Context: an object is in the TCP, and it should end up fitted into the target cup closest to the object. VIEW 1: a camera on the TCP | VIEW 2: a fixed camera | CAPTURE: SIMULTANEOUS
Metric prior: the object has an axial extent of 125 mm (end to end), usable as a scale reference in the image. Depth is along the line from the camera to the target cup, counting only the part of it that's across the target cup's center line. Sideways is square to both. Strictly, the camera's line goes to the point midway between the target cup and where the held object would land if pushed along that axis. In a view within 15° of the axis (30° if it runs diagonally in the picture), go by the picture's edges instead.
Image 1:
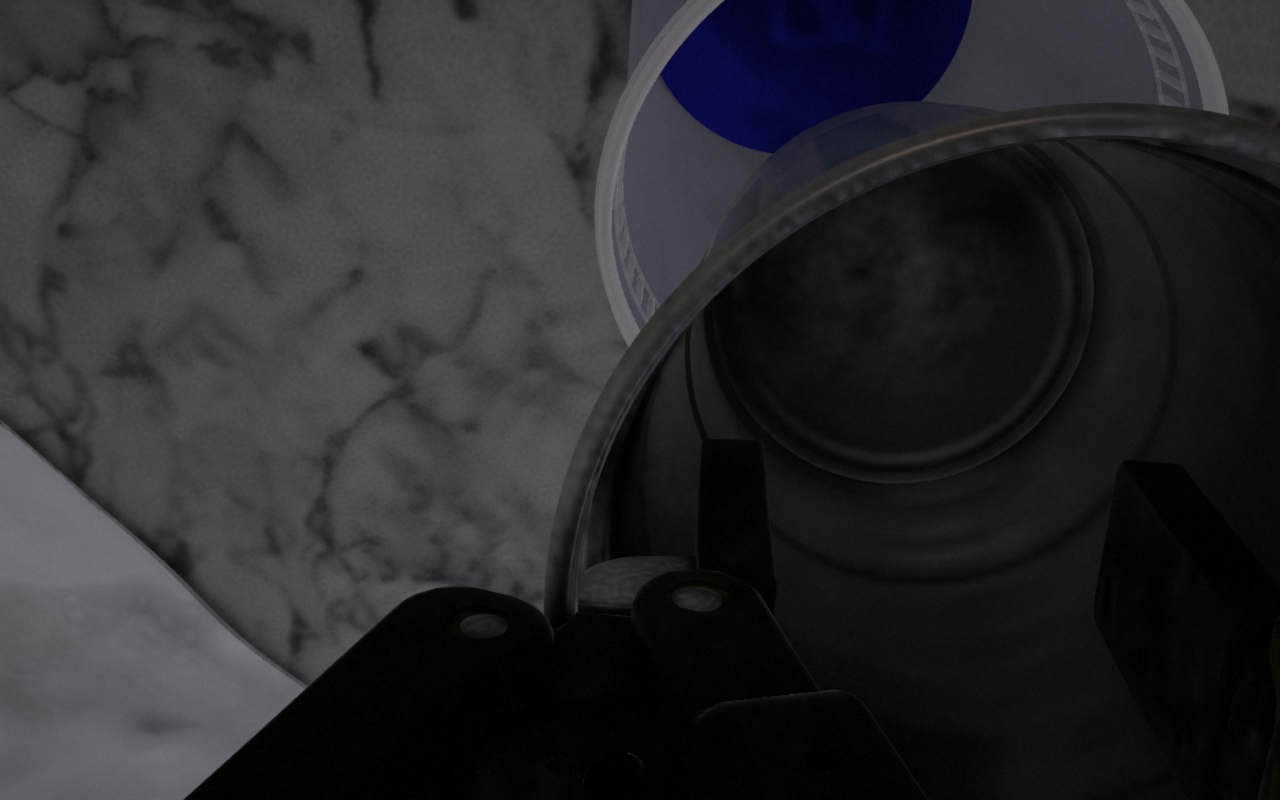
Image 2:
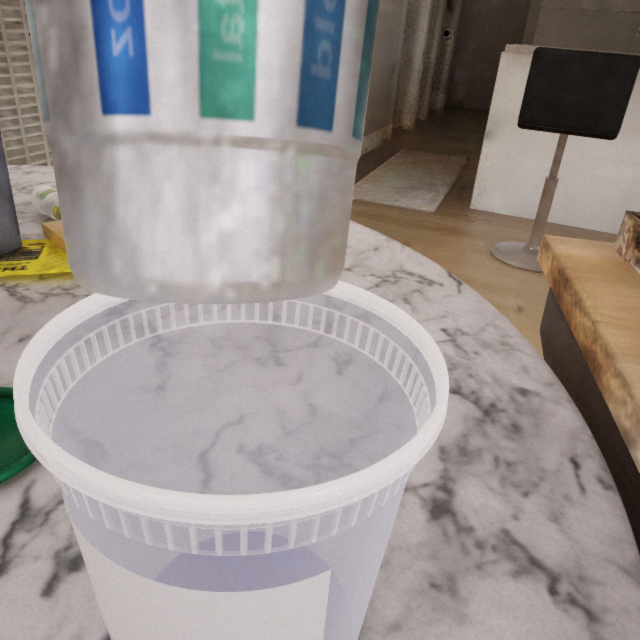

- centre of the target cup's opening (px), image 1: [915, 222]
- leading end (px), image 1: [900, 299]
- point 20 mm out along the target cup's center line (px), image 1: [941, 275]
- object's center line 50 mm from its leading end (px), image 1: [946, 393]
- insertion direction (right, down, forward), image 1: [-0.06, -0.55, 0.83]
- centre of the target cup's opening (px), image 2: [243, 346]
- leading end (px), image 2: [213, 282]
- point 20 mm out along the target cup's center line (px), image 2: [244, 282]
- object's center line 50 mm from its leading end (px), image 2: [211, 77]
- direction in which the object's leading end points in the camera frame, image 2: [-0.03, 0.97, 0.23]
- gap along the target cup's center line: 20.5 mm
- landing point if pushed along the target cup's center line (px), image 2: [215, 349]
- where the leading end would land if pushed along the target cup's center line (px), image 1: [876, 244]

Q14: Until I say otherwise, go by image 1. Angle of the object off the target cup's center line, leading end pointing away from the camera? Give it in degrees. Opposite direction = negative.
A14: +15

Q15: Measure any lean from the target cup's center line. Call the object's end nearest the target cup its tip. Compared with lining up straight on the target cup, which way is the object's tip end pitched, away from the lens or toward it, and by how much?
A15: Away from the lens, 15°

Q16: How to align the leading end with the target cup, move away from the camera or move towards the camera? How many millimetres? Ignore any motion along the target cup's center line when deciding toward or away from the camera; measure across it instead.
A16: towards, 0.6 mm

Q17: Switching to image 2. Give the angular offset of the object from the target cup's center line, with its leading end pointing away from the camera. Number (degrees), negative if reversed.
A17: -15

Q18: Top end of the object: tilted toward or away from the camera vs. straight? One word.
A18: away
